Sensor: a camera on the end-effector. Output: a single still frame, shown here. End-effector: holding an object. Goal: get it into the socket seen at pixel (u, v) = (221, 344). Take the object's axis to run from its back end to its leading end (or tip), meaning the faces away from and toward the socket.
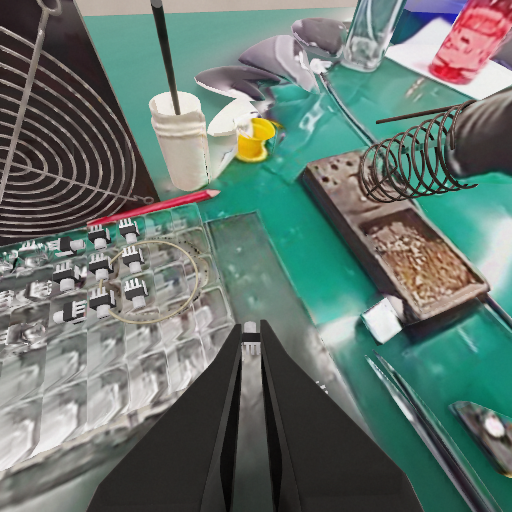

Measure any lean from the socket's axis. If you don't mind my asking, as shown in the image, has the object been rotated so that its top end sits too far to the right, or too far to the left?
Its top end sits 11° too far to the right.
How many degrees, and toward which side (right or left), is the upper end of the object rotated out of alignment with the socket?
11° to the right
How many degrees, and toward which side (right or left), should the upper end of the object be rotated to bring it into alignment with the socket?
11° to the left
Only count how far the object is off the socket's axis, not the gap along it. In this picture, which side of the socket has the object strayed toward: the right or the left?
It has strayed toward the right.
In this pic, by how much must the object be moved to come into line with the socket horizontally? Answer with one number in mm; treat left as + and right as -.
+14.7 mm
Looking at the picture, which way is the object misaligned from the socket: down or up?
Up
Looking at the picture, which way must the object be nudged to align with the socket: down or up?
Down
